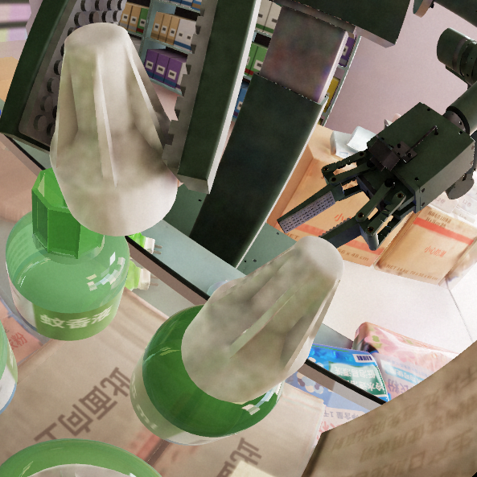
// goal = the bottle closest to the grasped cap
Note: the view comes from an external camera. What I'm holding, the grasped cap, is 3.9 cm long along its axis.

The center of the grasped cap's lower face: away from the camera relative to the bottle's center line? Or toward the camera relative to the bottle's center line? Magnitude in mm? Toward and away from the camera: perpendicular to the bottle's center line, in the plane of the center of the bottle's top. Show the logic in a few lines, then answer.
Leading end at [120, 185], bottle at [72, 187]
Gap along the axis ≈ 6.6 mm
Pushed straight on, it lands at [116, 206]
Its miss has a component of 12.2 px toward the camera
Scale that way ≈ 2.5 px/mm
Offset = 12.2 / 2.5 = 4.9 mm
So: toward, 4.9 mm
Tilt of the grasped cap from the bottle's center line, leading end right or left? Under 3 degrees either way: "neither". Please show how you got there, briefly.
Leading end at [120, 185]
30 mm back along its center line: [102, 81]
If it were straight, that would be at [147, 63]
The difference has a component of 42.2 px left
At about 5.52 px/mm, that's 42.2 / 5.52 = 7.6 mm
Its upper end leans asin(7.6 / 30) = 15° that way, so its leading end points right
So: right
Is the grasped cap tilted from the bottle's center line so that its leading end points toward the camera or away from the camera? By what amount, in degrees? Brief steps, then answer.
If it were straight, the grasped cap would be seen about 53° from end-on
It's seen about 36° from end-on
Its upper end leans 53 - 36 = 17° toward the camera, so its leading end points away from the camera
So: away, 17 degrees
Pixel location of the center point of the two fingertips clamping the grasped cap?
[111, 148]
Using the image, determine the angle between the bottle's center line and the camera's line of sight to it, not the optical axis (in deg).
51 degrees
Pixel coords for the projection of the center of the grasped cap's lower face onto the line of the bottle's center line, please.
[74, 166]
